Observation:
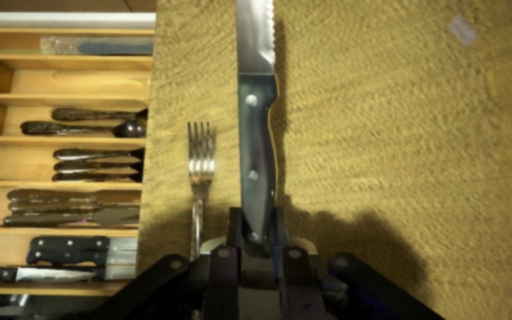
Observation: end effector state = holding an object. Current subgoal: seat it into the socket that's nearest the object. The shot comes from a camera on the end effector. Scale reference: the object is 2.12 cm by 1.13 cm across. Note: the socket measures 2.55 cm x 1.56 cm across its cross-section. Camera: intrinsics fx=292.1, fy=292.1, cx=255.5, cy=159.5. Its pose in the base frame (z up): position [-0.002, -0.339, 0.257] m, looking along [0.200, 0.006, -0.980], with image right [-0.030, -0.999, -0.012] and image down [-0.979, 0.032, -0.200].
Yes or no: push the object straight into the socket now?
No. Twist the object 2.1° counterclockwise, as seen from its tail end. Shift the object 6.8 mm closer to the camera. Then guide it straight in.
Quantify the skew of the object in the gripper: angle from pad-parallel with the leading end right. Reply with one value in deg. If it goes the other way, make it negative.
1.7
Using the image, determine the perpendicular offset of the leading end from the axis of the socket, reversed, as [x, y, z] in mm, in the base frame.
[-3.8, 0.7, 5.7]
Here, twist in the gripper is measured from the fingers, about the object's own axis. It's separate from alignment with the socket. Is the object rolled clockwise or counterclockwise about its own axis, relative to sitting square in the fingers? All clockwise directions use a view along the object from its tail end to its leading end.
clockwise
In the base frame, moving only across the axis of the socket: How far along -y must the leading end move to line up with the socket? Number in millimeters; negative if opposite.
-0.7
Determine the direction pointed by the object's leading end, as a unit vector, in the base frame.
[-0.82, 0.02, -0.57]
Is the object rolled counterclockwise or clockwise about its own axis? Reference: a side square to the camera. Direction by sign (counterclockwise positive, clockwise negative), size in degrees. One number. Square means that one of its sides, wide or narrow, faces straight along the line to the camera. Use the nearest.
-9.3
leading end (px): (261, 254)
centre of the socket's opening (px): (260, 279)
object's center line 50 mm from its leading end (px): (260, 180)
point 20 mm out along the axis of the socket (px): (259, 253)
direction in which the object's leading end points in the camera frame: [0.01, 0.92, 0.39]
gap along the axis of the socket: 13.5 mm
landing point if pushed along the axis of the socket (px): (261, 271)
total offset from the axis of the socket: 6.9 mm
